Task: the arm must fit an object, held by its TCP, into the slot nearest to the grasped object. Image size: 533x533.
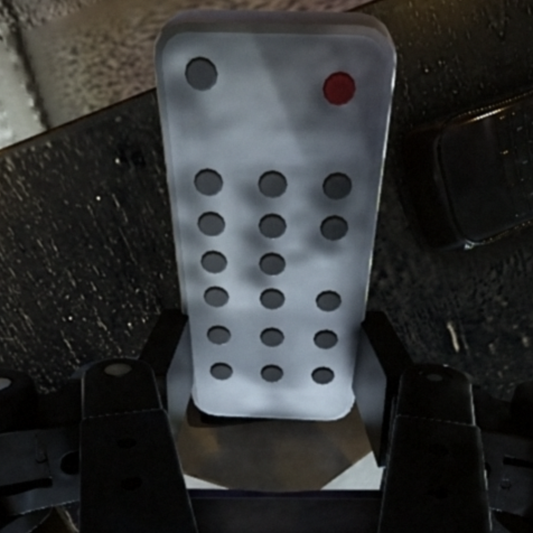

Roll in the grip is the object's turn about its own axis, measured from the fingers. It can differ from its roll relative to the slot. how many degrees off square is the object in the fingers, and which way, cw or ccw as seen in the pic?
4° cw
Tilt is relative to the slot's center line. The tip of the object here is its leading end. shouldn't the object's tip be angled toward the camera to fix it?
no
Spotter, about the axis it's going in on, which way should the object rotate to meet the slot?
Counterclockwise
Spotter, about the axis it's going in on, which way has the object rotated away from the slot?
Clockwise
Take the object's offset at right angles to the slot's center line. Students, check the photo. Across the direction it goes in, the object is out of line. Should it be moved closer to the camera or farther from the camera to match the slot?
Farther
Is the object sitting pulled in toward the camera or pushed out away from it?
Pulled in toward the camera, 15.1 mm.
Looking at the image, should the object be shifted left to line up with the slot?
Yes
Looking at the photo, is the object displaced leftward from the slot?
No
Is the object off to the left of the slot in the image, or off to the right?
It's off to the right.
